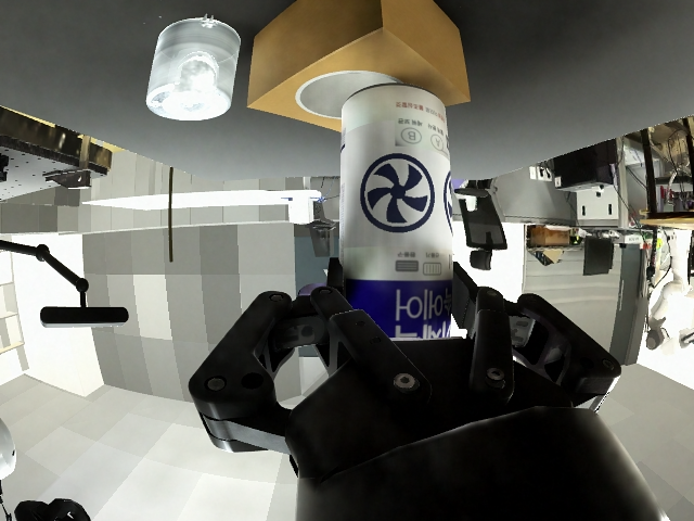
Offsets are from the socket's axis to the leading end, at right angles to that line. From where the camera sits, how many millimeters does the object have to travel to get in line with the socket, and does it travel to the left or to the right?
22.9 mm, to the left
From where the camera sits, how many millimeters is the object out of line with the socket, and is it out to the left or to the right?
22.9 mm, to the right
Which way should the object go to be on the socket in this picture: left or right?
left
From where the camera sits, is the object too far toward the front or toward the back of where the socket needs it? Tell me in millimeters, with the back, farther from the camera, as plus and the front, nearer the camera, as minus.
+3.2 mm
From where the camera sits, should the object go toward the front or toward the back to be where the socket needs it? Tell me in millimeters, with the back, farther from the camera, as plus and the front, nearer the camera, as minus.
-3.2 mm
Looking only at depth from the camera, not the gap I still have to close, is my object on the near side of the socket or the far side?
It's on the far side.
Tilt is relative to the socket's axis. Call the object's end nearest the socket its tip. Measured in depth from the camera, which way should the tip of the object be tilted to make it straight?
Toward the camera
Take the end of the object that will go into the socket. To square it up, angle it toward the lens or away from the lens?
Toward the lens
